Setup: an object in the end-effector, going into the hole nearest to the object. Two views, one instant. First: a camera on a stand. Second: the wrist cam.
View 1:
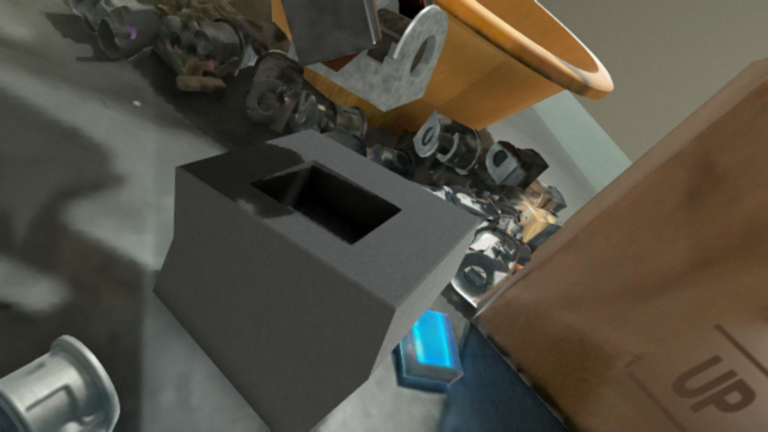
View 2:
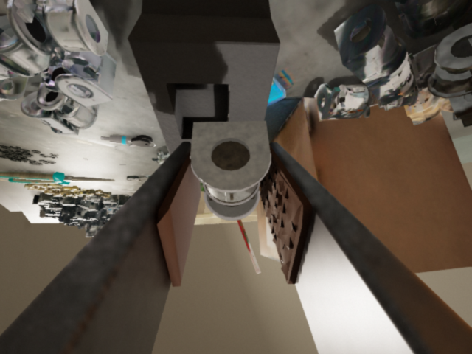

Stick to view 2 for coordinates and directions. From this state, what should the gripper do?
Tilt the object's back end 5.1 degrees nearer to the camera, pivoting on its leading end. Turn it 2.7 degrees clockwise, as seen from its back end. Move the object 15.4 mm to the left and 10.3 mm further from the camera. Then slide it straight in.
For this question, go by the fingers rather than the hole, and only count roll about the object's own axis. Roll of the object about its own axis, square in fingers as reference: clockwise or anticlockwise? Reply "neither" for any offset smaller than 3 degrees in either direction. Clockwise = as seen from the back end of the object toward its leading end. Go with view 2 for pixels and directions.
neither
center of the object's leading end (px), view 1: (358, 77)
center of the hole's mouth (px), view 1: (329, 197)
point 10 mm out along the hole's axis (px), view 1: (335, 170)
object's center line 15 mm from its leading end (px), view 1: (373, 32)
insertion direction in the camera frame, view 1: [-0.27, 0.81, 0.51]
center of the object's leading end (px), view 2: (230, 149)
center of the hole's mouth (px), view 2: (201, 115)
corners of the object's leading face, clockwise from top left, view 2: (193, 122), (265, 120), (256, 168), (205, 169)
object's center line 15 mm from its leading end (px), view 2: (231, 177)
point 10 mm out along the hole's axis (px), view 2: (201, 126)
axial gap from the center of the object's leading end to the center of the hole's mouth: 35.6 mm
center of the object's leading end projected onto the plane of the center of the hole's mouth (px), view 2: (228, 101)
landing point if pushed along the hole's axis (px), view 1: (335, 172)
